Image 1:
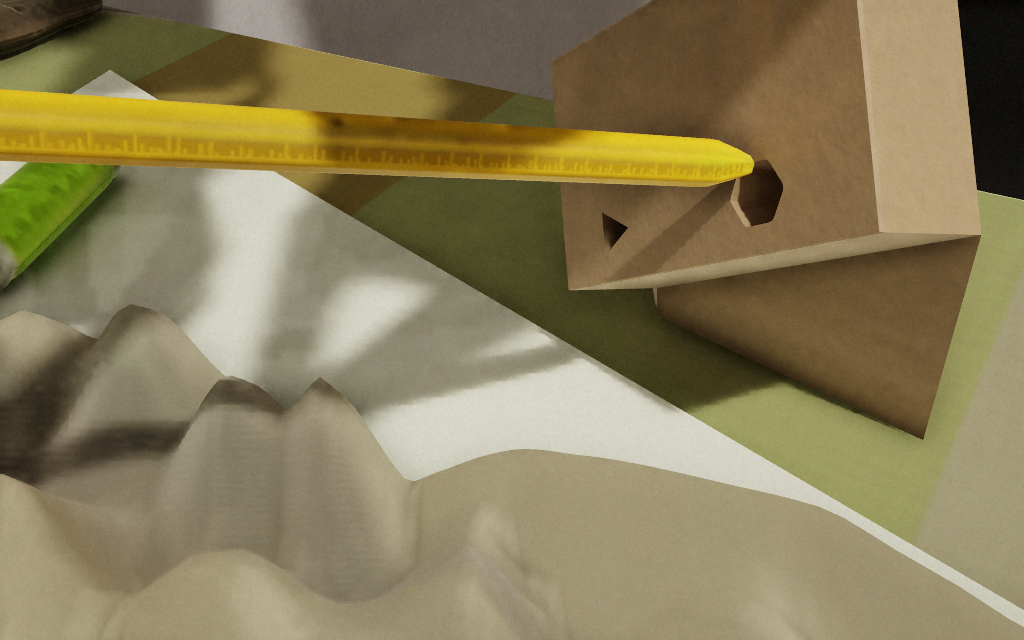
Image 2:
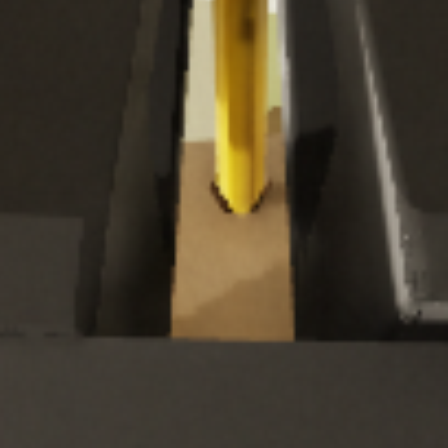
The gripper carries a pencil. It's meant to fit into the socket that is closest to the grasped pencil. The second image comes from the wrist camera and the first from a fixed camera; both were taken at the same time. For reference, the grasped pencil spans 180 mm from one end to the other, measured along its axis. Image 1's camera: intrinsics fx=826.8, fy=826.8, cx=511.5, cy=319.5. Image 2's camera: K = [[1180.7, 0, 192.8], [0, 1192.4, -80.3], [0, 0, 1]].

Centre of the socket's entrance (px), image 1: (755, 193)
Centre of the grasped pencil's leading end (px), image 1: (748, 165)
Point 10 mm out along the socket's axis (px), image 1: (712, 191)
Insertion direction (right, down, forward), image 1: [0.84, -0.04, 0.53]
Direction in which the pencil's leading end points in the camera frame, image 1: [0.90, -0.04, 0.44]
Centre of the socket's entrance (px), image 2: (240, 186)
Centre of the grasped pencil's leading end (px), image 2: (241, 207)
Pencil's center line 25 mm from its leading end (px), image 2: (240, 131)
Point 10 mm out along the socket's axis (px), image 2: (234, 156)
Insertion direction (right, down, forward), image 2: [0.14, 0.66, 0.74]
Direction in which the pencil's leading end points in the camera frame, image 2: [0.04, 0.66, 0.75]
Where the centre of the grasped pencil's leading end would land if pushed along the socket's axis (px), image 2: (242, 209)
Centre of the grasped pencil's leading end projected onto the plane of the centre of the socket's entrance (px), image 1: (752, 165)
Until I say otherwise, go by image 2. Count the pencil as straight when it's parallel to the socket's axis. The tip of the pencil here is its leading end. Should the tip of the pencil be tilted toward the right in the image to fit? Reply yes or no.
yes
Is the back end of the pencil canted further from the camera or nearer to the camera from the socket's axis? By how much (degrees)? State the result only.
1° nearer
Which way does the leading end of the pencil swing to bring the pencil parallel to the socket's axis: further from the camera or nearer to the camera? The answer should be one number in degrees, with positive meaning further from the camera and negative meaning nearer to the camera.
-1
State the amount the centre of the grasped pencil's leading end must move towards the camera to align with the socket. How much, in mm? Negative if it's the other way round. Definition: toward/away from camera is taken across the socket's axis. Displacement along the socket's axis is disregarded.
-4.6
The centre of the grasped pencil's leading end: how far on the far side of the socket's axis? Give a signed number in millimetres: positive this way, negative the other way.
-4.6
